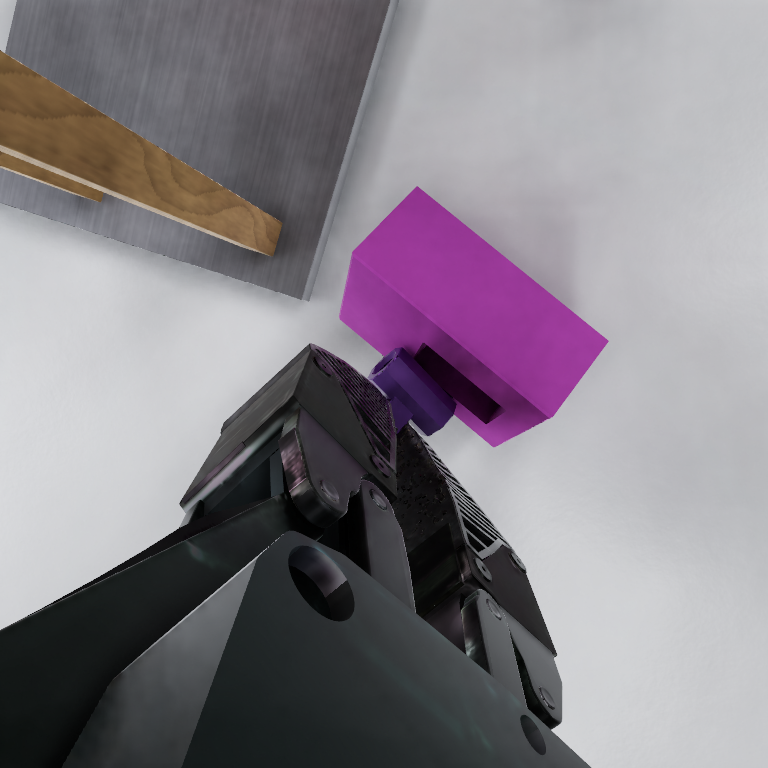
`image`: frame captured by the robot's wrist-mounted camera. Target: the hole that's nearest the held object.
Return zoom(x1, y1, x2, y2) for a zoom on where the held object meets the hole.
zoom(300, 240, 570, 510)
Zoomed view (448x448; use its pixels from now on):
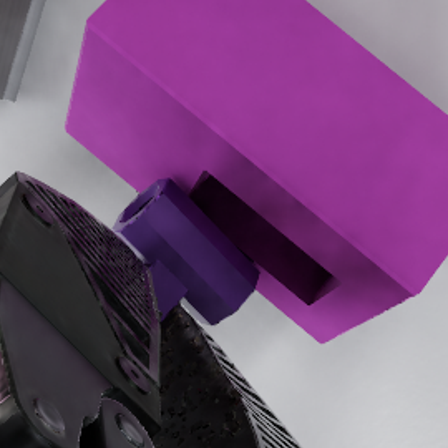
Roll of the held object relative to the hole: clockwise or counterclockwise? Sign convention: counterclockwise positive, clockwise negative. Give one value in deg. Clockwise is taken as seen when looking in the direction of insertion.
-18
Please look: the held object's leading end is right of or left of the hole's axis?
left
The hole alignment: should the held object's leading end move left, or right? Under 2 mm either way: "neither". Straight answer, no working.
right
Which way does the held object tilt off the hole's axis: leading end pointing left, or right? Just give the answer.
right
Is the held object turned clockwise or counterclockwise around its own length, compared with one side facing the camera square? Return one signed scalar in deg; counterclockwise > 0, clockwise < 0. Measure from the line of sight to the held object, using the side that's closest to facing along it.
-16
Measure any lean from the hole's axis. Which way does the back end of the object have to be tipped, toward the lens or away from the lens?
Toward the lens
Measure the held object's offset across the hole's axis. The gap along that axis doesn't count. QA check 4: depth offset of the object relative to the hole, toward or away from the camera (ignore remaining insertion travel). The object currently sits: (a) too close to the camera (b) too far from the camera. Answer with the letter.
b
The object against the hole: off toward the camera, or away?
away
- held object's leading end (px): x=210, y=225
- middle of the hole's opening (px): x=258, y=240
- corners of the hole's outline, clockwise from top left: x=204, y=169, x=342, y=283, x=308, y=306, x=183, y=202
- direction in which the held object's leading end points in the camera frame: [0.66, -0.72, 0.20]
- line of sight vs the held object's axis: 75 deg
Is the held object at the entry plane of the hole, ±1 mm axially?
yes
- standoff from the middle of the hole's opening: 0.08 cm
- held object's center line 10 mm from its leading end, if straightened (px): x=175, y=266
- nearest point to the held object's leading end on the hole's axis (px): x=256, y=243
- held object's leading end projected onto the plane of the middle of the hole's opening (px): x=212, y=222
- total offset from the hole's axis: 1.09 cm
